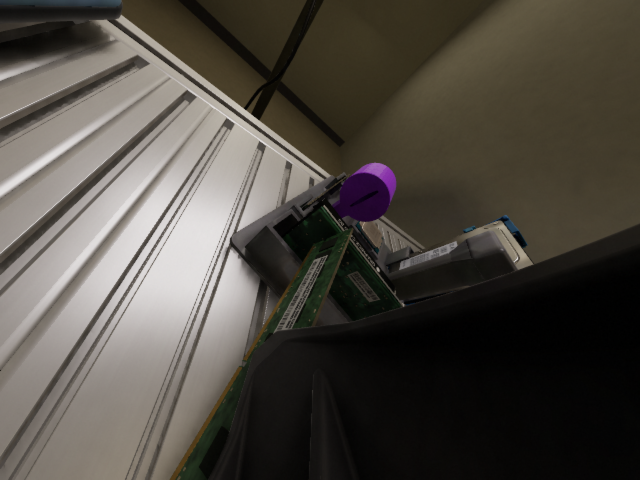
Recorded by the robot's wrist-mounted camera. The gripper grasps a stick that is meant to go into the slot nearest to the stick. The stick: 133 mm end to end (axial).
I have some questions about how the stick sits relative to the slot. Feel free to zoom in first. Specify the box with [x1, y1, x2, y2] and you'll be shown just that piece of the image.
[200, 100, 460, 360]
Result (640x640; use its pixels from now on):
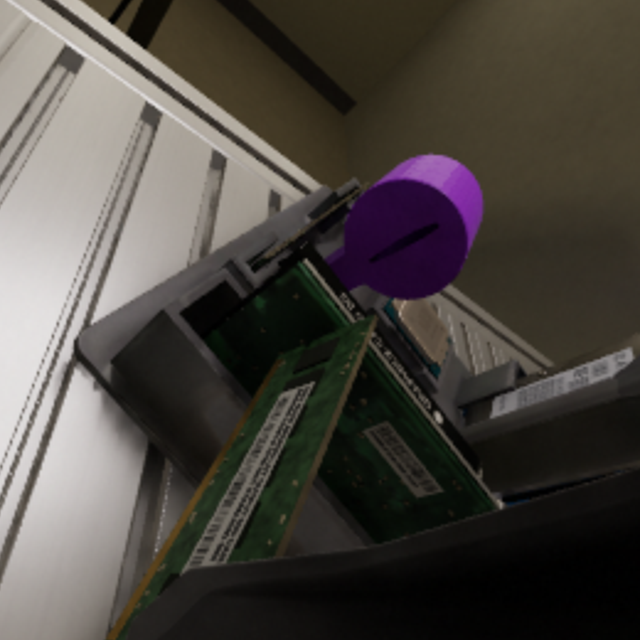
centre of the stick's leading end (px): (324, 338)
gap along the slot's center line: 0.0895 m
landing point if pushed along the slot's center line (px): (410, 227)
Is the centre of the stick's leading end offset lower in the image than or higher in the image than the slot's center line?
higher
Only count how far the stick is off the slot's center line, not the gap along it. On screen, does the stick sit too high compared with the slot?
Yes
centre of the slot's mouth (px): (402, 243)
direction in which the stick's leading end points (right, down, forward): [0.36, -0.60, 0.71]
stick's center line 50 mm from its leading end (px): (232, 516)
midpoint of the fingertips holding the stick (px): (179, 604)
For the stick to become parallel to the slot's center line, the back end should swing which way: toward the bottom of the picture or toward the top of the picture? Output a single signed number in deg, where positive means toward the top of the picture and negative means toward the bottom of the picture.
6
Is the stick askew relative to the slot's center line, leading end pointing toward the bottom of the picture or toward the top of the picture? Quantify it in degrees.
up, 6 degrees
